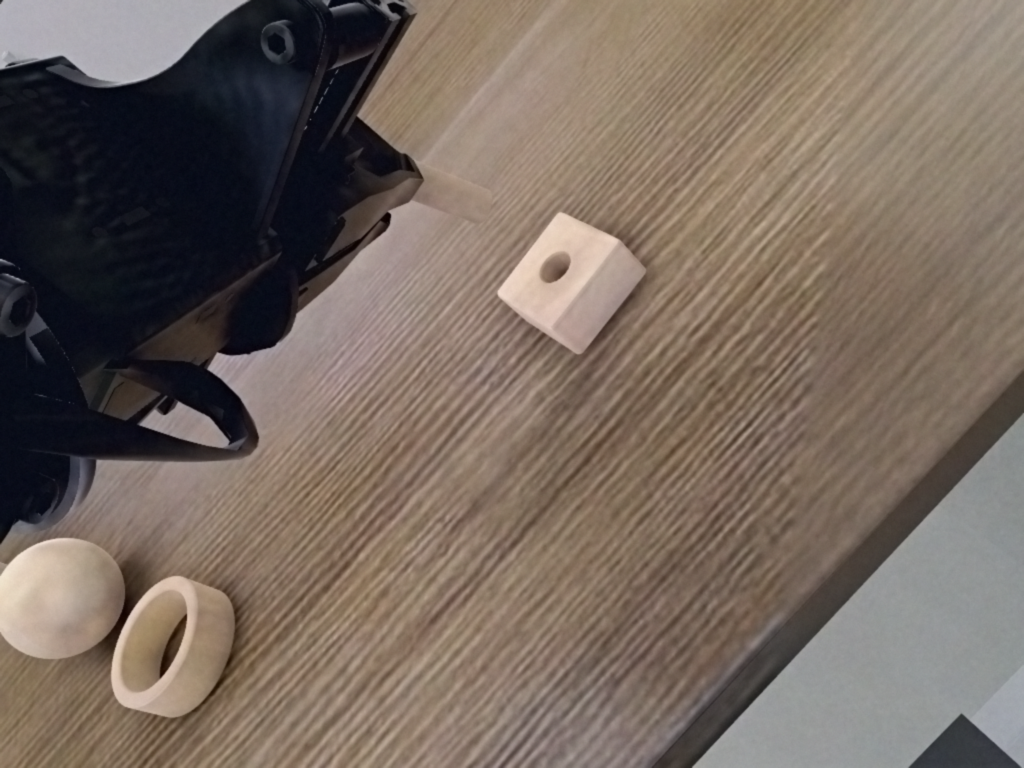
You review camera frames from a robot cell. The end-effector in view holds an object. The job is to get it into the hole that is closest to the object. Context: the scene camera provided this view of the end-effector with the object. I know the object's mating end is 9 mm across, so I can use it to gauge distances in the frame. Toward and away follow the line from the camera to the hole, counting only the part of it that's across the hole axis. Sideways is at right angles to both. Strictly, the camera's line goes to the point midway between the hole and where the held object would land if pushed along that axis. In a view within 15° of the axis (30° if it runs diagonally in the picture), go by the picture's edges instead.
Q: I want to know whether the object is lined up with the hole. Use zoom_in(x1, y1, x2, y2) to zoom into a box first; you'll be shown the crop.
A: zoom_in(390, 120, 600, 330)
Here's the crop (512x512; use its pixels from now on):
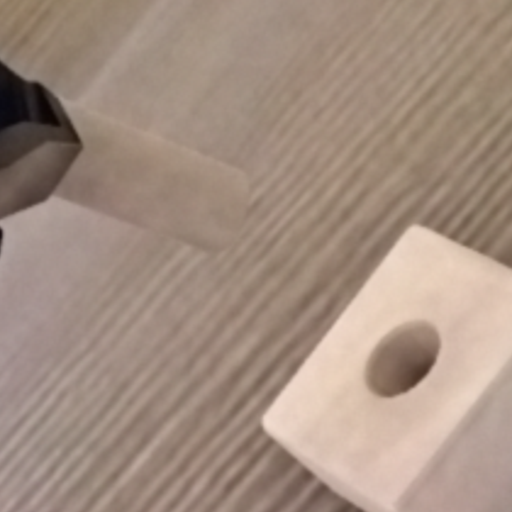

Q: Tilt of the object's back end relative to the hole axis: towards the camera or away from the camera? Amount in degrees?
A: away, 3 deg

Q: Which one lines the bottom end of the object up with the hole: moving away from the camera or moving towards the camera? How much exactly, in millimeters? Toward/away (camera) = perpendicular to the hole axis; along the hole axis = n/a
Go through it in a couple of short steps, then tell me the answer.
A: Leading end at (226, 212), hole at (400, 356)
Gap along the axis ≈ 32.0 mm
Pushed straight in, it lands at (400, 381)
Its miss has a component of 17.9 px towards the camera
Scale that way ≈ 5.67 px/mm
Offset = 17.9 / 5.67 = 3.2 mm
Final answer: away, 3.2 mm

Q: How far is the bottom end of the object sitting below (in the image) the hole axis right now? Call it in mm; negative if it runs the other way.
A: 2.0

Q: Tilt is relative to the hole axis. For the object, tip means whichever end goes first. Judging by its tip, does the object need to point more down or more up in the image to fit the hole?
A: down

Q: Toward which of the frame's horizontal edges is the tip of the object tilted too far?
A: Toward the top edge

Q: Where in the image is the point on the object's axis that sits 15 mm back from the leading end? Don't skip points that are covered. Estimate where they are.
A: (99, 163)

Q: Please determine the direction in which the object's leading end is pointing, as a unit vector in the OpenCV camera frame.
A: [0.81, 0.21, 0.56]

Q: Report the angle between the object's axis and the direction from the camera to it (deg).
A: 61 deg

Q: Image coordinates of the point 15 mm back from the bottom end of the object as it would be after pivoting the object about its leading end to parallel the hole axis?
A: (131, 121)
